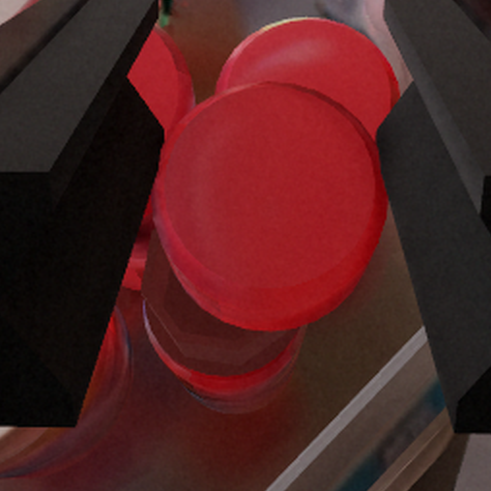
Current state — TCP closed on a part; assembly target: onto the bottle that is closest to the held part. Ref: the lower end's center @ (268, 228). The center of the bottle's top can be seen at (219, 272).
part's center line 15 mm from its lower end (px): (269, 196)
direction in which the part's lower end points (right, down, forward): [0.02, 0.20, 0.98]

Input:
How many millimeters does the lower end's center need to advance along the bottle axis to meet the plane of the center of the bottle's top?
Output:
Unclear from nearly end-on: roughly 6 to 21 mm. A look from the side would settle it.
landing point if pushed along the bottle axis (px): (268, 243)
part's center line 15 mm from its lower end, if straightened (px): (269, 196)

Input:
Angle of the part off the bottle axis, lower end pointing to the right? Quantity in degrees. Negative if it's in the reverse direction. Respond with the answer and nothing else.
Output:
0

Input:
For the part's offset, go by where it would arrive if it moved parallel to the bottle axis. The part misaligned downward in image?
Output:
No

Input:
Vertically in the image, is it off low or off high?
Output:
High
